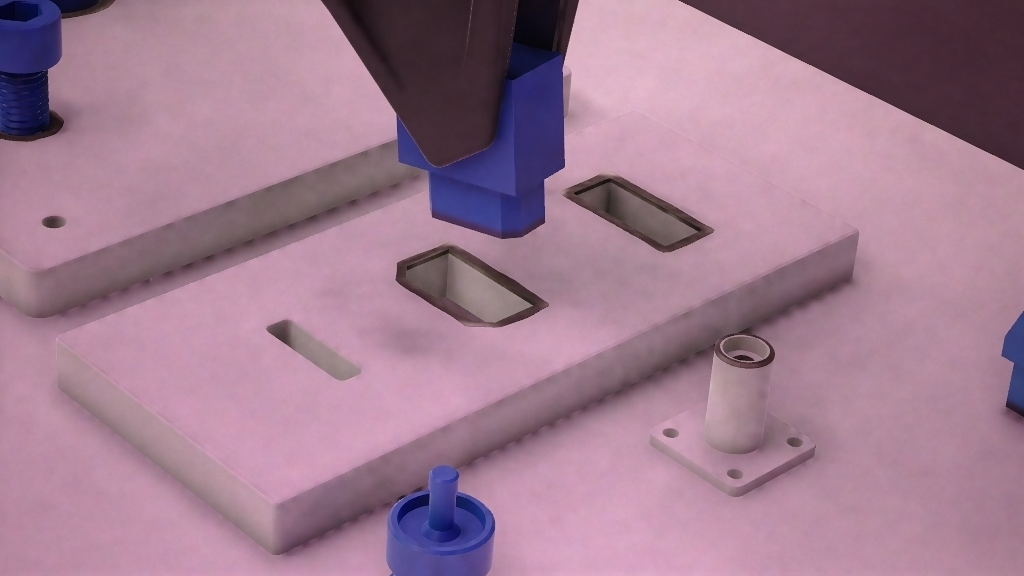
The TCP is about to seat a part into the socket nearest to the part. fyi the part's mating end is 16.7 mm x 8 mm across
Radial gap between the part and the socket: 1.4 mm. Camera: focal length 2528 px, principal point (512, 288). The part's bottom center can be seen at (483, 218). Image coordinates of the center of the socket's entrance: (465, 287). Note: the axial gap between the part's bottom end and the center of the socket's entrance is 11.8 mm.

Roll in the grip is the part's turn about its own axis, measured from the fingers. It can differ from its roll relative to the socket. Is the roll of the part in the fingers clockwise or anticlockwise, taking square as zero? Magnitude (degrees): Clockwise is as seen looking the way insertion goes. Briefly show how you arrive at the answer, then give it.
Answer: Across its bottom, its midline runs from (437, 205) to (529, 232)
Square in the fingers, that would run from (437, 205) to (530, 232)
So it's rolled about 1° clockwise
Final answer: clockwise, 1°

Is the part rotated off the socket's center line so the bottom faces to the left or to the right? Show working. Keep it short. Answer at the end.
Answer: Bottom at (483, 218)
10 mm back along its center line: (481, 155)
If it were straight, that would be at (487, 158)
The difference has a component of 6.2 px to the left
At about 6.98 px/mm, that's 6.2 / 6.98 = 0.9 mm
Its tail end leans asin(0.9 / 10) = 5° that way, so its bottom points to the right
Final answer: right

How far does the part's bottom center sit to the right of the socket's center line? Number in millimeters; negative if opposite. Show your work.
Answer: Bottom at (483, 218), socket at (465, 287)
Gap along the axis ≈ 11.8 mm
Pushed straight in, it lands at (478, 287)
Its miss has a component of 12.8 px to the right
Scale that way ≈ 6.78 px/mm
Offset = 12.8 / 6.78 = 1.9 mm
Final answer: +1.9

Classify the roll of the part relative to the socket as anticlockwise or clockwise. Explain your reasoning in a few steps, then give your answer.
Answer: Across its bottom, its midline runs from (437, 205) to (529, 232)
Matched to the socket, that would run from (444, 201) to (522, 236)
So it's rolled about 11° anticlockwise
Final answer: anticlockwise

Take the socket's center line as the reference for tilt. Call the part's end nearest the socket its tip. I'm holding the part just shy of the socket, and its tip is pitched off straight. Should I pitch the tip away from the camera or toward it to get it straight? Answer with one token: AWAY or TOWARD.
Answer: AWAY

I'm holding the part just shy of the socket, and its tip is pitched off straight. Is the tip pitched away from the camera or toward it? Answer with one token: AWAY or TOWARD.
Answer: TOWARD

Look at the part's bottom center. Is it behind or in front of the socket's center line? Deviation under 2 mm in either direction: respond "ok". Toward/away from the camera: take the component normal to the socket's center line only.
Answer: ok

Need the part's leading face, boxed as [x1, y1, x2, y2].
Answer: [430, 197, 545, 238]

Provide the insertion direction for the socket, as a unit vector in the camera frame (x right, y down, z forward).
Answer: [-0.06, 0.85, 0.52]

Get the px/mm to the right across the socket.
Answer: 6.8

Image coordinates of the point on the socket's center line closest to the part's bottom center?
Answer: (469, 218)
